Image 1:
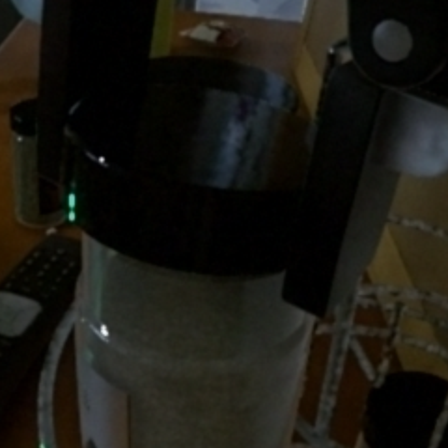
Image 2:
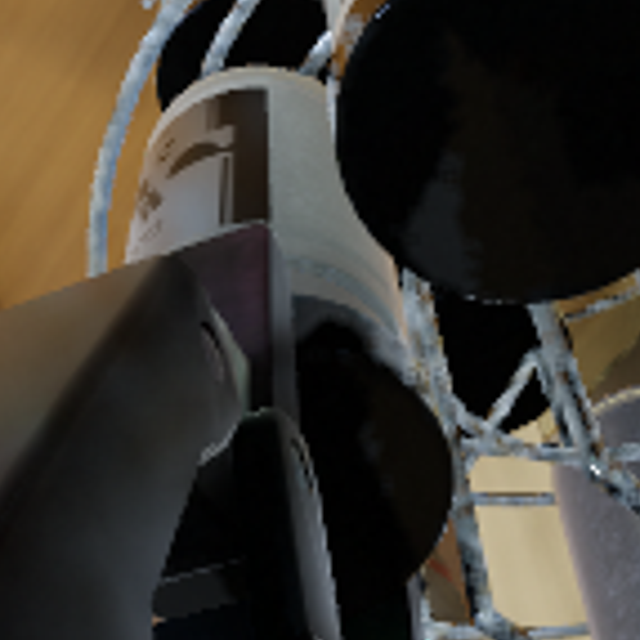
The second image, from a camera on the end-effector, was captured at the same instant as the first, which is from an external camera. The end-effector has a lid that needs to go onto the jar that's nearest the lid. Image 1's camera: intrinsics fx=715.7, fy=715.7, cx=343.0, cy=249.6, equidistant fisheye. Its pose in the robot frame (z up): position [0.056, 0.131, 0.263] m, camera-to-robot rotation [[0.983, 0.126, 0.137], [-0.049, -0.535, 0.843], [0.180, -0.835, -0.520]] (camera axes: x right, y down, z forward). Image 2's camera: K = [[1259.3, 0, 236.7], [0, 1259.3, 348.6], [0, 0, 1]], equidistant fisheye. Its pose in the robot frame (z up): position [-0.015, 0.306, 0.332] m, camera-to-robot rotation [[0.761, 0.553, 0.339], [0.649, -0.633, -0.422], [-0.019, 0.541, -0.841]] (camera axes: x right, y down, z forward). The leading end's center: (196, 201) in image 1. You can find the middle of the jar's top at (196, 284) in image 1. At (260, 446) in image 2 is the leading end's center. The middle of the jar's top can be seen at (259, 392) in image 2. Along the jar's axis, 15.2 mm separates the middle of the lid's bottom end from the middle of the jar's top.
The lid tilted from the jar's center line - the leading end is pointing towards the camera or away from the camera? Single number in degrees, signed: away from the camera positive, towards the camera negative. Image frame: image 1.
-3
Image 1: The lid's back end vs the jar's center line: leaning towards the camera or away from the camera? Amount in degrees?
3° away
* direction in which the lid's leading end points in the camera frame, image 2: [-0.08, -0.54, 0.84]
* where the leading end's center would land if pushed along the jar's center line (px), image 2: (261, 378)
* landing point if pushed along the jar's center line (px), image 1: (190, 277)
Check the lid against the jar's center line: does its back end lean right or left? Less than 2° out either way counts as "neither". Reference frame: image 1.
right
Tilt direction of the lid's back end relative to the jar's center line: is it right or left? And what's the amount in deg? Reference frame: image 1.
4° right
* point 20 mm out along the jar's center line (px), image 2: (259, 483)
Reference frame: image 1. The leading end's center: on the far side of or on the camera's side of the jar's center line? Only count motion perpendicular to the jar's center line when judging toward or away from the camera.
far side
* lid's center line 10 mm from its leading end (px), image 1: (207, 145)
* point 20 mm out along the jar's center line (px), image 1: (206, 181)
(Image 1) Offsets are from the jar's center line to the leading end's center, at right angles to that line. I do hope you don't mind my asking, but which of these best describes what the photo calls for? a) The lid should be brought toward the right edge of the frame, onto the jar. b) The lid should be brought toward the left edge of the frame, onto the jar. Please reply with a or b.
a
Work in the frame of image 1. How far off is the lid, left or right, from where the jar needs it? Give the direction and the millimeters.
1 mm left
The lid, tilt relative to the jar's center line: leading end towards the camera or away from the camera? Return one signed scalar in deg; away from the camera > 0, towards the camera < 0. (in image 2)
0
